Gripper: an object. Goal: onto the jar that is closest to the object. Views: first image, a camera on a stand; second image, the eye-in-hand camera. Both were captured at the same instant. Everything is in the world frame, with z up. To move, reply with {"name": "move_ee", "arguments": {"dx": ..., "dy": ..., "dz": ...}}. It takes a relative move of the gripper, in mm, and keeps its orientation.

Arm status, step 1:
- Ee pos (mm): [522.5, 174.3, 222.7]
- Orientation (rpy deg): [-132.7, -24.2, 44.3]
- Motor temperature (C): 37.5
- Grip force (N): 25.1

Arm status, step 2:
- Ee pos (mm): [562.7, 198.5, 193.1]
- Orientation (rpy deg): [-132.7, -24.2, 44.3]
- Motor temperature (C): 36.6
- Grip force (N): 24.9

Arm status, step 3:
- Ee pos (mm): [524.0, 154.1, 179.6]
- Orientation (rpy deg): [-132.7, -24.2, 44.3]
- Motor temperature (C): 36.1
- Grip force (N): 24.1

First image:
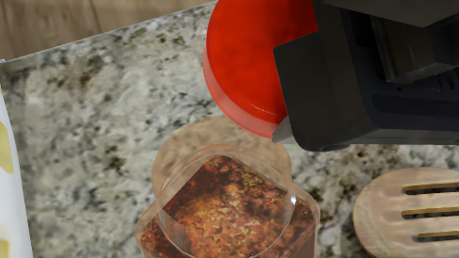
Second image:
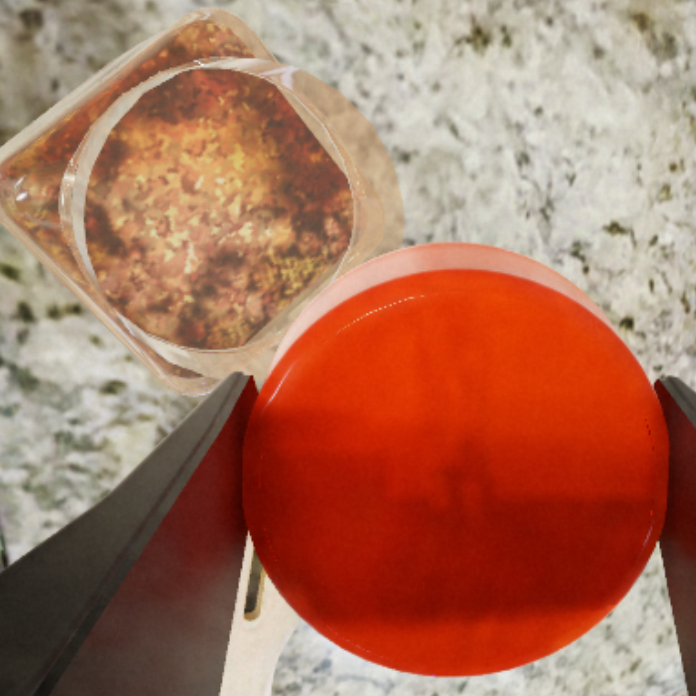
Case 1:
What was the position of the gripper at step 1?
[522.5, 174.3, 222.7]
